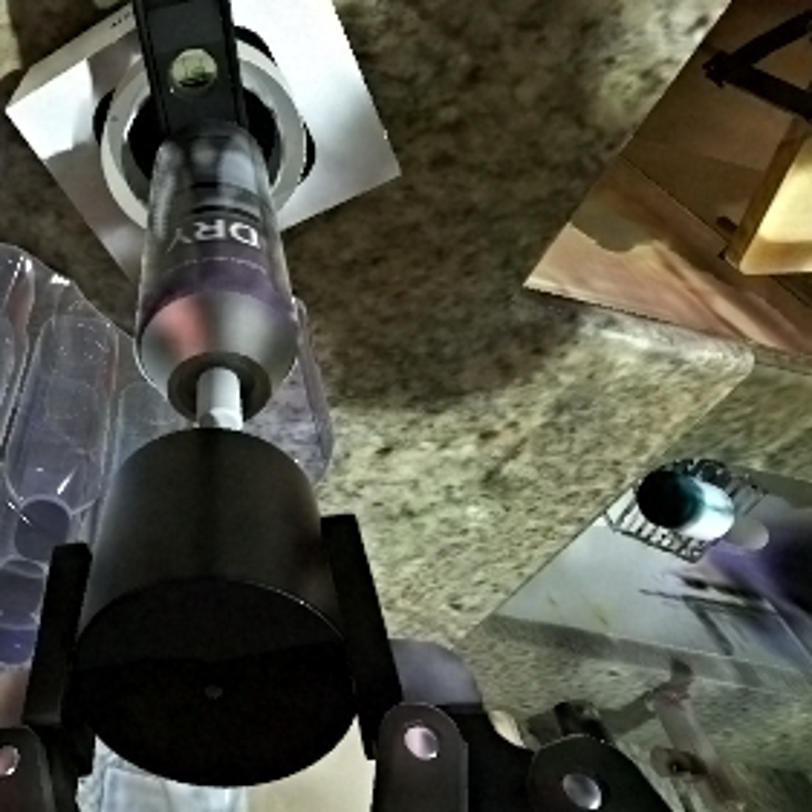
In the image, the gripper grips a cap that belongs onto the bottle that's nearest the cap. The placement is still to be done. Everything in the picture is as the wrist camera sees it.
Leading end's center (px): [209, 519]
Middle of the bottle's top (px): [220, 426]
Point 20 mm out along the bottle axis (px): [223, 486]
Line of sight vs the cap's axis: 39°
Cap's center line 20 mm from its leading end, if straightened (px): [212, 598]
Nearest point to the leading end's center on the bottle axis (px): [224, 512]
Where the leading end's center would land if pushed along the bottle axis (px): [207, 433]
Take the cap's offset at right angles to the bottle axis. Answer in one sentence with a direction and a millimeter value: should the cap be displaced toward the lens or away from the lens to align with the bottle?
It should be displaced 2.6 mm toward the lens.
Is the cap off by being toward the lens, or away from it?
Away from the lens, 2.6 mm.
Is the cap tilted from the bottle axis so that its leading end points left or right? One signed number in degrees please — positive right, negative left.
0
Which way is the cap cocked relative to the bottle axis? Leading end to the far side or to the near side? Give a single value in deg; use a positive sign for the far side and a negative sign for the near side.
+16
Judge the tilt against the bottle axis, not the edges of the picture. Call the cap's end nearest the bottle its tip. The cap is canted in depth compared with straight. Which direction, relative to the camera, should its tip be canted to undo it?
Toward the camera
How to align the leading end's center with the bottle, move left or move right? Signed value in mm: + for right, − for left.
+3.6
